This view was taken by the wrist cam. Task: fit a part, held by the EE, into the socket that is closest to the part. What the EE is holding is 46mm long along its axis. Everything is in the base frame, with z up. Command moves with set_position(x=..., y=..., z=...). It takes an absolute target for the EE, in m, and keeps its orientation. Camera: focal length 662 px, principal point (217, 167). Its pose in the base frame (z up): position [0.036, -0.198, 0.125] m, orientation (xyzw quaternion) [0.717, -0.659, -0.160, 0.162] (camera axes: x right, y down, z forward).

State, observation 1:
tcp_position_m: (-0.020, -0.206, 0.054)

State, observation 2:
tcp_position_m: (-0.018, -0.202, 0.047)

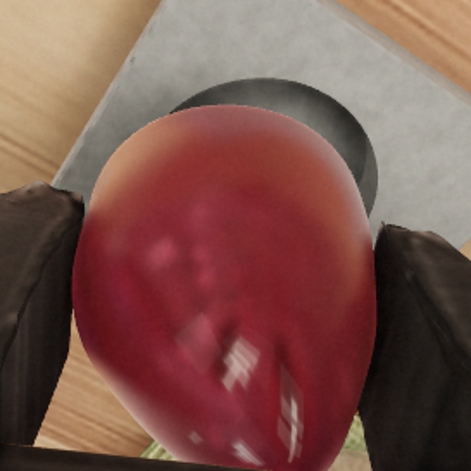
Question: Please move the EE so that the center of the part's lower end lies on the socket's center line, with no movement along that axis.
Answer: set_position(x=-0.020, y=-0.208, z=0.047)

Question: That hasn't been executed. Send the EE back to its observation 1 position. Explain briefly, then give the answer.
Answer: Now at (-0.018, -0.202, 0.047)
Move by (-0.002, -0.004, 0.007)
x: -0.018 - 0.002 = -0.020
y: -0.202 - 0.004 = -0.206
z: 0.047 + 0.007 = 0.054
So: set_position(x=-0.020, y=-0.206, z=0.054)
